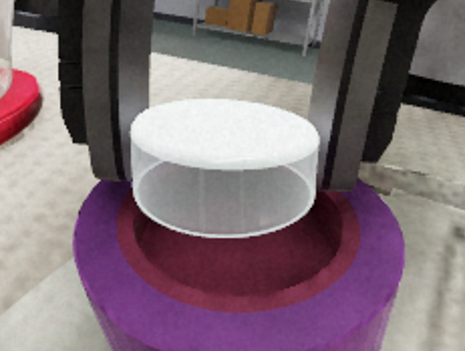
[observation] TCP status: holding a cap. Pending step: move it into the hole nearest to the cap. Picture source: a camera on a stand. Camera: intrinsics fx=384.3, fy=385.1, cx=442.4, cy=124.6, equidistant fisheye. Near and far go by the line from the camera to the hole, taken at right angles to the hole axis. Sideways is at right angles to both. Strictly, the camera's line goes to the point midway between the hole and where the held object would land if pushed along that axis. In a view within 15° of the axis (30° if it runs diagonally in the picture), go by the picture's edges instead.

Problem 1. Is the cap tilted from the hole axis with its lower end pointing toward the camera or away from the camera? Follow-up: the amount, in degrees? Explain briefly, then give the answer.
Lower end at [223, 185]
10 mm back along its center line: [224, 137]
If it were straight, that would be at [224, 139]
The difference has a component of 2.6 px away from the camera
At about 2.35 px/mm, that's 2.6 / 2.35 = 1.1 mm
Its upper end leans asin(1.1 / 10) = 6° that way, so its lower end points toward the camera
So: 6° toward
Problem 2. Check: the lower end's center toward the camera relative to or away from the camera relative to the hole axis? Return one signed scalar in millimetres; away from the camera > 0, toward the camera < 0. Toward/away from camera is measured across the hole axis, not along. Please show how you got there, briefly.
Lower end at [223, 185], hole at [237, 213]
Gap along the axis ≈ 4.2 mm
Pushed straight in, it lands at [224, 203]
Its miss has a component of 10.1 px away from the camera
Scale that way ≈ 2.93 px/mm
Offset = 10.1 / 2.93 = 3.4 mm
So: 3.4
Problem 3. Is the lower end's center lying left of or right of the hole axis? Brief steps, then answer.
Lower end at [223, 185], hole at [237, 213]
Gap along the axis ≈ 4.2 mm
Pushed straight in, it lands at [224, 203]
Its miss has a component of 13.5 px left
Scale that way ≈ 4.8 px/mm
Offset = 13.5 / 4.8 = 2.8 mm
So: left
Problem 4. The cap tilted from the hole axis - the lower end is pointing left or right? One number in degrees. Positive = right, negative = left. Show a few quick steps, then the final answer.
Lower end at [223, 185]
10 mm back along its center line: [224, 137]
If it were straight, that would be at [224, 139]
The difference has a component of 0.0 px right
At about 5.1 px/mm, that's 0.0 / 5.1 = 0.0 mm
Its upper end leans asin(0.0 / 10) = 0° that way
So: 0
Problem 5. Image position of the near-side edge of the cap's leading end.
[223, 238]
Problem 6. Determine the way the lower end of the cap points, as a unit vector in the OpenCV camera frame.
[-0.20, 0.95, 0.23]
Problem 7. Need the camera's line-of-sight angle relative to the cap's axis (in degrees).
64
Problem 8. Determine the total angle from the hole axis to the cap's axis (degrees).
6
